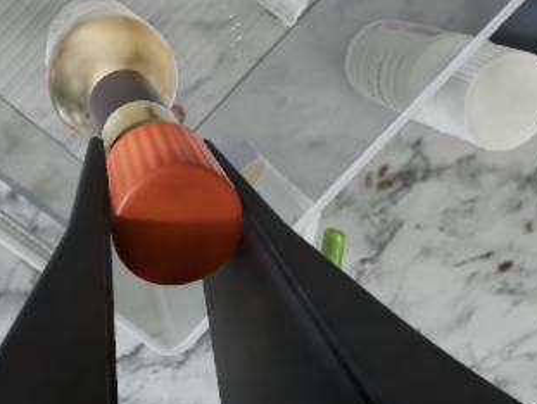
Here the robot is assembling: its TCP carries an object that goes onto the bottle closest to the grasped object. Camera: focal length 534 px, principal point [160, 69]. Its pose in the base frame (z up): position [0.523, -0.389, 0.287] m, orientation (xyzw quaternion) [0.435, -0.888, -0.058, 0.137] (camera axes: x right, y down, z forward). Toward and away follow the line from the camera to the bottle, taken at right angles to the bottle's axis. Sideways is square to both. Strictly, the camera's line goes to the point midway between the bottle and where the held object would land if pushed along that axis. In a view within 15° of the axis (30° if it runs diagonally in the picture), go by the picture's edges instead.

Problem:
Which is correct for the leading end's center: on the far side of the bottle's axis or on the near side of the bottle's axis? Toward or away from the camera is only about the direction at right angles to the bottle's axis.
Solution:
near side

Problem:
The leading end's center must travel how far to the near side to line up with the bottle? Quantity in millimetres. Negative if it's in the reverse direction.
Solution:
-2.2

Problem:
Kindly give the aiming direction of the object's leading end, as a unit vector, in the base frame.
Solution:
[-0.01, -0.01, -1.00]

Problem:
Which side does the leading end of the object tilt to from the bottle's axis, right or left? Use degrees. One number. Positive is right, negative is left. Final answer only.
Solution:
1

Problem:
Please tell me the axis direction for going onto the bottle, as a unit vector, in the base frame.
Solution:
[0.00, 0.00, -1.00]

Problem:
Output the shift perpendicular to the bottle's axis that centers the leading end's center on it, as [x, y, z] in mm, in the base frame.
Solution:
[-2.1, 0.5, 0.0]

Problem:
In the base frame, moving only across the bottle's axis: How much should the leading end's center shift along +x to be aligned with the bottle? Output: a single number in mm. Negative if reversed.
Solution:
-2.1
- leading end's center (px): [158, 175]
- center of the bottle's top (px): [151, 159]
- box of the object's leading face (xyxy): [101, 121, 212, 226]
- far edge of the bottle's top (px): [167, 195]
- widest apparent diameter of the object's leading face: 113 px
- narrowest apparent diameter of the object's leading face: 102 px
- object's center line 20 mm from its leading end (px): [178, 222]
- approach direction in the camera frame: [-0.19, -0.22, 0.96]
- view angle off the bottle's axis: 25°
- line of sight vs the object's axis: 26°
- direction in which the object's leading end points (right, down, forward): [-0.18, -0.22, 0.96]
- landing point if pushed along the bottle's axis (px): [147, 152]
